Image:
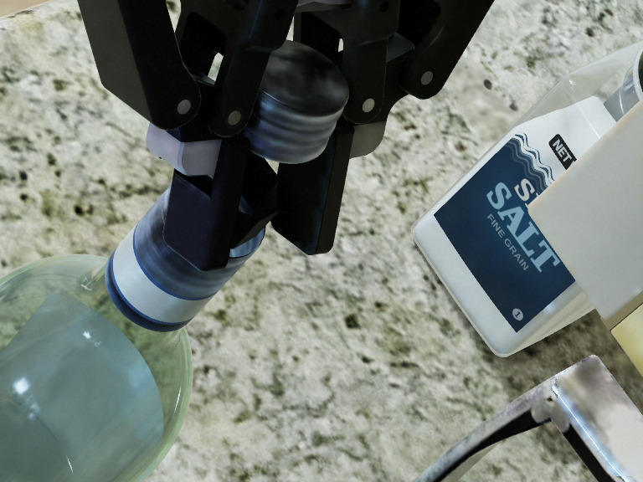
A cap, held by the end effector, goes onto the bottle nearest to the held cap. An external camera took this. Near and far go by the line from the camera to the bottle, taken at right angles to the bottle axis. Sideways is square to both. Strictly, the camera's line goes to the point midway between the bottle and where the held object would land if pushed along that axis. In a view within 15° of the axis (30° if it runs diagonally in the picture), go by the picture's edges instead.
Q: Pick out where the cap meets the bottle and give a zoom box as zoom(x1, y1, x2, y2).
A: zoom(120, 40, 370, 290)
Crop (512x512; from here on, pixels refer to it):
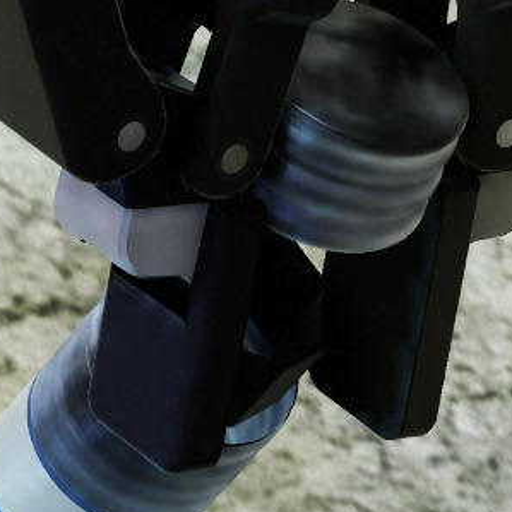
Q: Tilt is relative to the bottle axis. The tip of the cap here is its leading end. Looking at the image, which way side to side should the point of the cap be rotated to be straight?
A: Left
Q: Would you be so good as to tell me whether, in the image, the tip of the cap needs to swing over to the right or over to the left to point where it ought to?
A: It needs to swing 14° over to the left.
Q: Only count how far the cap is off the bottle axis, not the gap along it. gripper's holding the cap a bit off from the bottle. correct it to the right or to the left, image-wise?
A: to the right
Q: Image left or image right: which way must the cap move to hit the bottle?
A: Image right
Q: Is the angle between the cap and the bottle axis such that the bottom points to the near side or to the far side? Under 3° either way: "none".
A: Near side
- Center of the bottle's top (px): (255, 290)
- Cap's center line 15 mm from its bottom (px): (353, 88)
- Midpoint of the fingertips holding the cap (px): (255, 419)
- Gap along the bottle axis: 25 mm
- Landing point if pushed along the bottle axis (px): (226, 275)
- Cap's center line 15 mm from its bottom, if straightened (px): (369, 113)
